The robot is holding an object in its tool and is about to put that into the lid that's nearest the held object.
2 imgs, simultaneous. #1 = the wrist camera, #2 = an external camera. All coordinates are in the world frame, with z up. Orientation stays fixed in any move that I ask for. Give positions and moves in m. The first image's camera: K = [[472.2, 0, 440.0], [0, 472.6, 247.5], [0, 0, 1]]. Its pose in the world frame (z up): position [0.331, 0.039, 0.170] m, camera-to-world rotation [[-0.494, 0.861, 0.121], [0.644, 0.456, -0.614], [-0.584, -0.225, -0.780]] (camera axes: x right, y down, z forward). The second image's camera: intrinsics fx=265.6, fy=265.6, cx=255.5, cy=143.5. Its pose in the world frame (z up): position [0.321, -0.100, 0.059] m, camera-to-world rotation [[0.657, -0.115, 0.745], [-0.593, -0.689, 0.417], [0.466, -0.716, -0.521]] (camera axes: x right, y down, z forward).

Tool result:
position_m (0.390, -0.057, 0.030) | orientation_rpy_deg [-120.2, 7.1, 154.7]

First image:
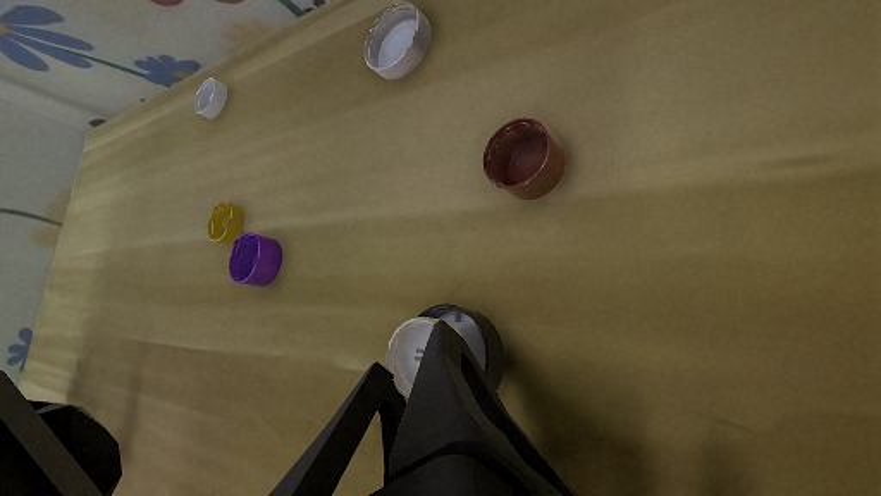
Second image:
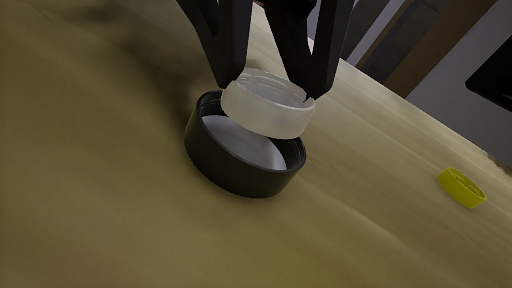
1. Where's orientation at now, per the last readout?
[-120.2, 7.1, 154.7]
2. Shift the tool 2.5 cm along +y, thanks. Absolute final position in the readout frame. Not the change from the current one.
(0.390, -0.032, 0.030)
